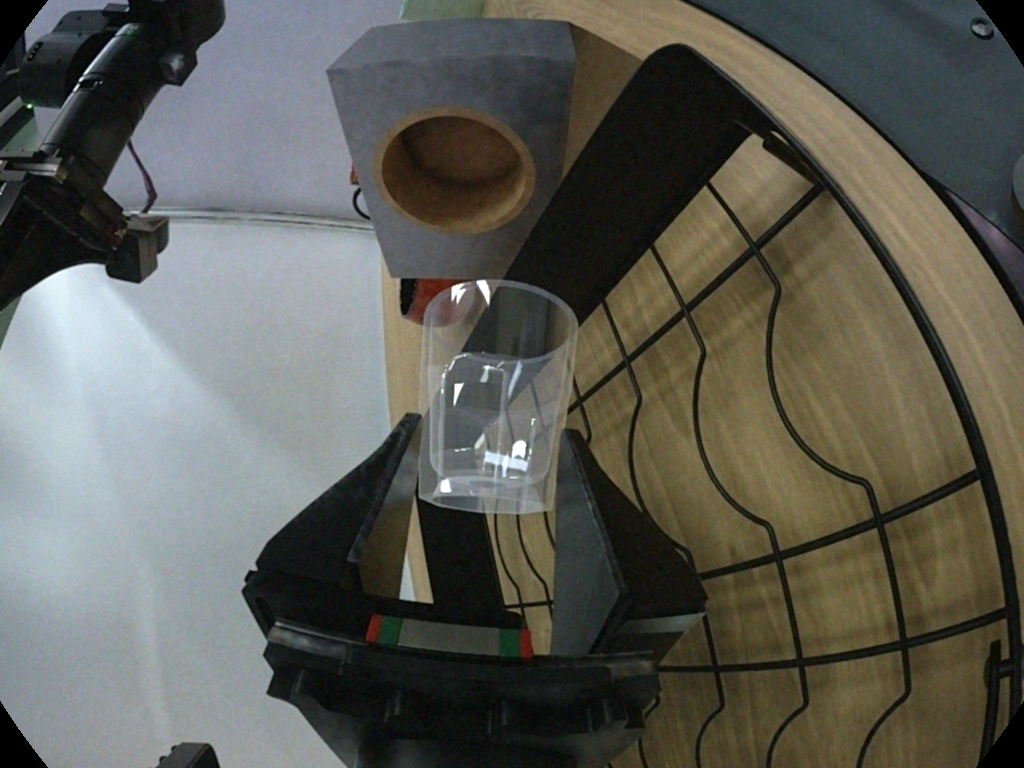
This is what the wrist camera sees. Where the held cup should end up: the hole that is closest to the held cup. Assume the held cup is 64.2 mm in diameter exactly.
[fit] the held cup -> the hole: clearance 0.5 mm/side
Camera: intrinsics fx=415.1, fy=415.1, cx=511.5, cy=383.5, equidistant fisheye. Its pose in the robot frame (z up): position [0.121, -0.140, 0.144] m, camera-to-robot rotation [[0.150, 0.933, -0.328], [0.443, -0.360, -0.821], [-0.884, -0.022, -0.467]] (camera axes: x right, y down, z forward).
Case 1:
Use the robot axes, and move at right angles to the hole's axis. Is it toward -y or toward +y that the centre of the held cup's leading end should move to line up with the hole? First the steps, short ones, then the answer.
Move to the right ≈ -30.1 mm, along [0.21, 0.29, -0.93]
Move away from the viewer ≈ -27.6 mm, along [0.06, -0.96, -0.28]
y: -30.1 × 0.29 + -27.6 × -0.96 = 17.8 mm
Answer: +y
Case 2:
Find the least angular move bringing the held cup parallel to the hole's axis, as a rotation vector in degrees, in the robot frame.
[0, 0, 1]
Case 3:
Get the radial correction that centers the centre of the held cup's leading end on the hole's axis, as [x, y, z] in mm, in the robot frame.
[-8.2, 17.8, 35.8]
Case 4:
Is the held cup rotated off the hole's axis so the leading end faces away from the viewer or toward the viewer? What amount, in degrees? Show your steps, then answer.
Leading end at (500, 328)
50 mm back along its center line: (490, 444)
If it were straight, that would be at (492, 443)
The difference has a component of 0.5 px away from the viewer
At about 0.82 px/mm, that's 0.5 / 0.82 = 0.6 mm
Its tail end leans asin(0.6 / 50) = 1° that way, so its leading end points toward the viewer
Answer: 1 degree toward
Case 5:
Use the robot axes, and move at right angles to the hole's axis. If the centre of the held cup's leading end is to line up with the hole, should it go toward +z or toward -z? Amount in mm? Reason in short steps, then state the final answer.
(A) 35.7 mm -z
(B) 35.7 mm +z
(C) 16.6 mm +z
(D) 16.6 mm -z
Move to the right ≈ -30.1 mm, along [0.21, 0.29, -0.93]
Move away from the viewer ≈ -27.6 mm, along [0.06, -0.96, -0.28]
z: -30.1 × -0.93 + -27.6 × -0.28 = 35.7 mm
Answer: B
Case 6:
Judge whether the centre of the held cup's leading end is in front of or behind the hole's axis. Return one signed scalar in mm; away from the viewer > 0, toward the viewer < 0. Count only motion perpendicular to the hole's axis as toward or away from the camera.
27.6
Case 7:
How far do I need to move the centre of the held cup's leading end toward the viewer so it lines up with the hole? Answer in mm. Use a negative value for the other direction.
27.6
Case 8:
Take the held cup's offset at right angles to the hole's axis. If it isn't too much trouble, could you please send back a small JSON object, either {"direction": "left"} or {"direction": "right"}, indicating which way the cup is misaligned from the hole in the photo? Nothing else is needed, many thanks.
{"direction": "right"}
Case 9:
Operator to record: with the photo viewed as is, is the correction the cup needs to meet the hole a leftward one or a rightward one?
Leftward
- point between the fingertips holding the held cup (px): (490, 453)
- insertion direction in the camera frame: [0.05, -0.90, 0.42]
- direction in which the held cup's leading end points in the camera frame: [0.06, -0.91, 0.41]
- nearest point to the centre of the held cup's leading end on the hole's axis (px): (428, 277)
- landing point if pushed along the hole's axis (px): (508, 228)
